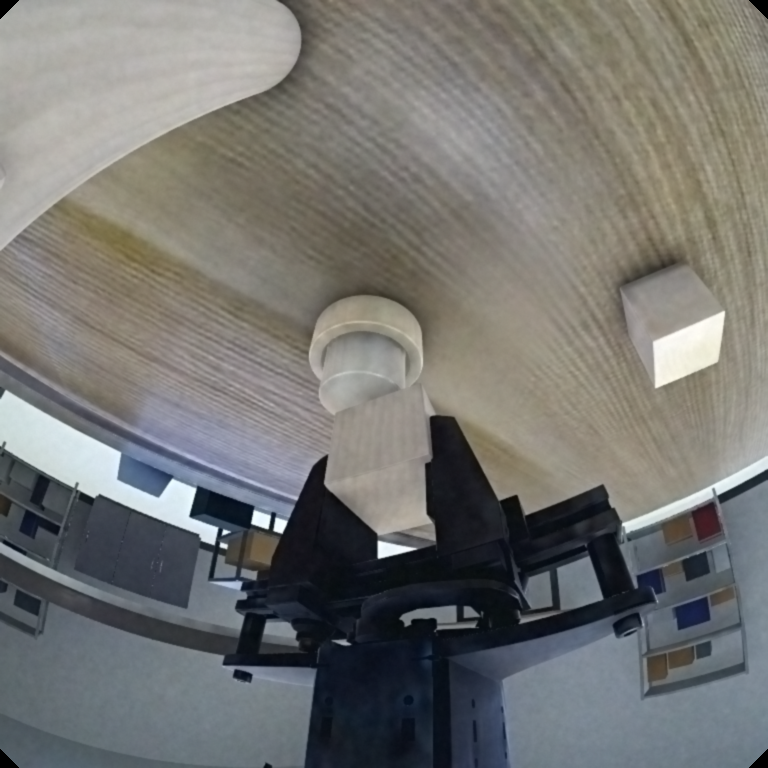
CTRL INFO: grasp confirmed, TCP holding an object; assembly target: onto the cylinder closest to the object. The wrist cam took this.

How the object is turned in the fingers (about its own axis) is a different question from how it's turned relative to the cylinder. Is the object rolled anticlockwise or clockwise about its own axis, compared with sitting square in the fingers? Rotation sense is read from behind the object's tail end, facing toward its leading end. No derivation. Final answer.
clockwise

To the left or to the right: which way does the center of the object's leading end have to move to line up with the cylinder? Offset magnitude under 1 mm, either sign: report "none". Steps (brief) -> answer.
Leading end at (395, 429), cylinder at (361, 400)
Gap along the axis ≈ 8.5 mm
Pushed straight on, it lands at (395, 408)
Its miss has a component of 34.7 px to the right
Scale that way ≈ 2.95 px/mm
Offset = 34.7 / 2.95 = 11.8 mm
Answer: left

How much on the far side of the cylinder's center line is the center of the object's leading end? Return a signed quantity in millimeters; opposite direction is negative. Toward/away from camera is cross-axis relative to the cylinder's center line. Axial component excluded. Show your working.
Leading end at (395, 429), cylinder at (361, 400)
Gap along the axis ≈ 8.5 mm
Pushed straight on, it lands at (395, 408)
Its miss has a component of 6.1 px further from the camera
Scale that way ≈ 1.72 px/mm
Offset = 6.1 / 1.72 = 3.5 mm
Answer: +3.5

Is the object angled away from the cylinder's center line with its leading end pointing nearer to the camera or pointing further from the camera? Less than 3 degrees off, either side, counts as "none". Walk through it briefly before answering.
If it were straight, the object would be seen about 58° from end-on
It's seen about 43° from end-on
Its tail end leans 58 - 43 = 15° nearer to the camera, so its leading end points further from the camera
Answer: further

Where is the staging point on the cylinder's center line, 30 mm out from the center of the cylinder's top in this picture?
(353, 483)

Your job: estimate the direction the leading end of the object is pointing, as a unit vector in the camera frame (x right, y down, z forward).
[0.01, -0.58, 0.81]

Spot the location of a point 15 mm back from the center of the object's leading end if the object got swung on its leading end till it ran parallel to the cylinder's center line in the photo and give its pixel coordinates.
(393, 470)
